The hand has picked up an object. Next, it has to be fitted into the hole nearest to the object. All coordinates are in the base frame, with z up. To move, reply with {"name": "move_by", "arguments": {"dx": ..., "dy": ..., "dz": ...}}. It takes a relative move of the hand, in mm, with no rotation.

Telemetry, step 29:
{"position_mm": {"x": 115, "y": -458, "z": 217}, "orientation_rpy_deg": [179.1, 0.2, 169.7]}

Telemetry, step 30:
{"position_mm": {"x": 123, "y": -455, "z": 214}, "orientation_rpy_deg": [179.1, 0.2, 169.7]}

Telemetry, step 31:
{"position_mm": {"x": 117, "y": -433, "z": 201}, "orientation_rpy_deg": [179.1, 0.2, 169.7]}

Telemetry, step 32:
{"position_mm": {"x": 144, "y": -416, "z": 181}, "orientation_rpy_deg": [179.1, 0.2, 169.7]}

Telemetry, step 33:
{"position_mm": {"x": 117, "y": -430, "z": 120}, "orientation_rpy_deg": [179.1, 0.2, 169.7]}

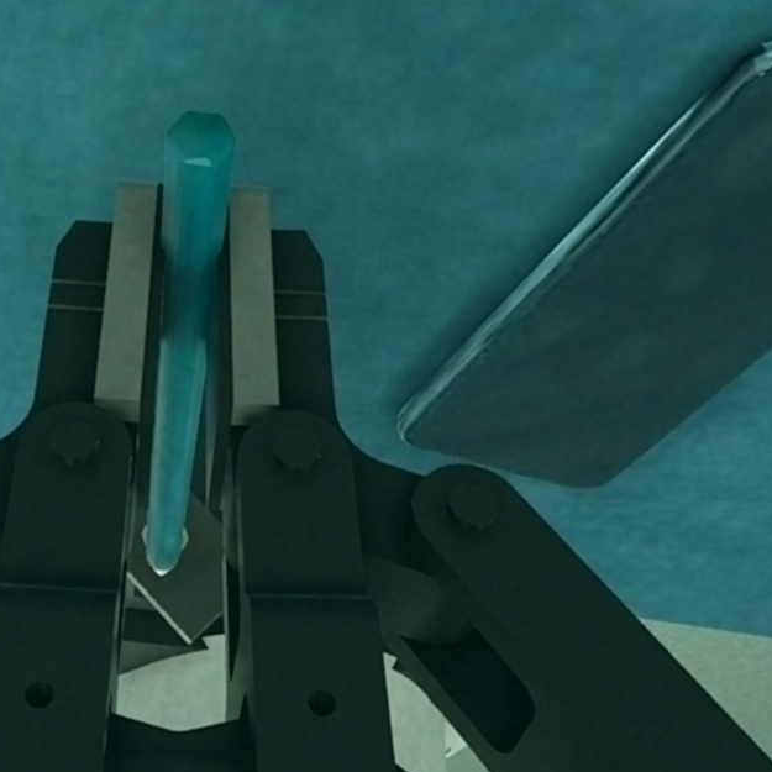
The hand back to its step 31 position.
{"name": "move_by", "arguments": {"dx": 0, "dy": -3, "dz": 81}}
